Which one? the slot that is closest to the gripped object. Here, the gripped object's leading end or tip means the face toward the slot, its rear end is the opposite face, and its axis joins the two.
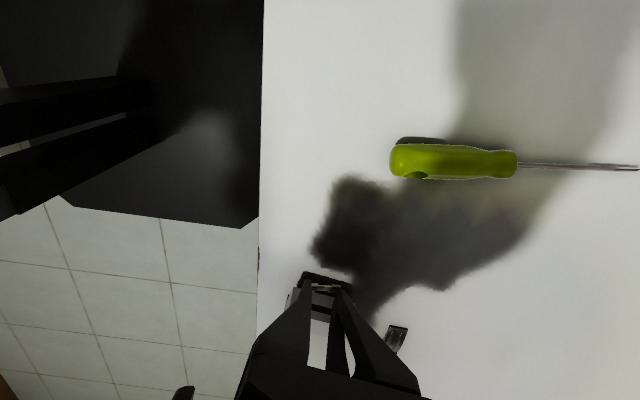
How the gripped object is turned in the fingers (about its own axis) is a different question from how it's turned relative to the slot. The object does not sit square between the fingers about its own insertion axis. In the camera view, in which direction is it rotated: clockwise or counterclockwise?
Counterclockwise
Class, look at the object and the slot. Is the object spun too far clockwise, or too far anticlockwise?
anticlockwise
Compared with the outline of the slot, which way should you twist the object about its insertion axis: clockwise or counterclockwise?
Twist it clockwise.
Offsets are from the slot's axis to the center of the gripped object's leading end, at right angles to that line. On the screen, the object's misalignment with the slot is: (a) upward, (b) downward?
(a) upward
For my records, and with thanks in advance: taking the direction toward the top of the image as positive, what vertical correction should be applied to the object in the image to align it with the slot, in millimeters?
-3.8 mm
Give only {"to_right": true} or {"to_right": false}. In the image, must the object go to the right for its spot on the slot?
{"to_right": true}
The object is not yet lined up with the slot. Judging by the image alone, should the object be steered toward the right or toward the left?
Toward the right
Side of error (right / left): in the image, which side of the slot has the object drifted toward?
Left
